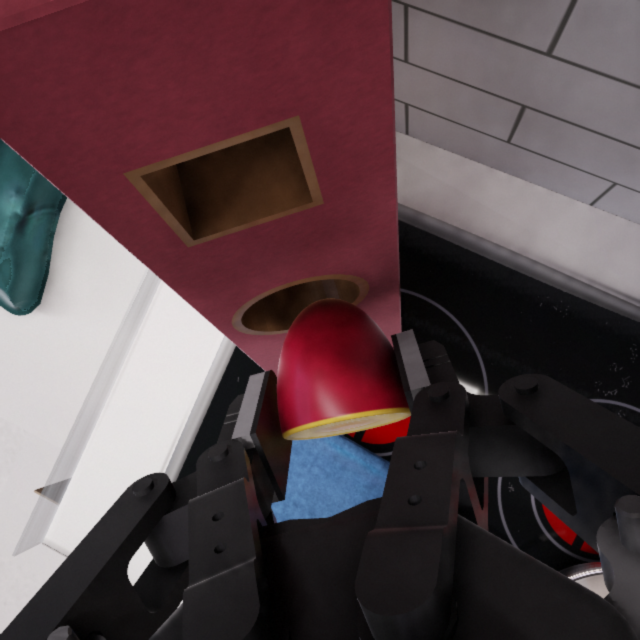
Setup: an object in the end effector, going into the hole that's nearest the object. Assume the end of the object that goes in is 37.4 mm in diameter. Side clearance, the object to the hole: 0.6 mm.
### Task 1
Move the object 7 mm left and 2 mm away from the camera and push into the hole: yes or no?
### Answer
No. Tilt the object's rear end 5.4° right, pivoting on its leading end. Then make that move, and guide it straight in.
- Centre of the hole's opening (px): (301, 307)
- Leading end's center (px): (323, 300)
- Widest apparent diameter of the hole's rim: 123 px
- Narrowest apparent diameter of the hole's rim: 42 px
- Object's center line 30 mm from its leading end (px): (342, 394)
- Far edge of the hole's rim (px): (307, 325)
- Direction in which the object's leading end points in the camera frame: [-0.18, -0.94, 0.29]
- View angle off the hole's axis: 70.2°
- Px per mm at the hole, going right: 3.2
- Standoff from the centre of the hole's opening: 1 mm
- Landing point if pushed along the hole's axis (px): (323, 299)
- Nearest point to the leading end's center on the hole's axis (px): (301, 309)
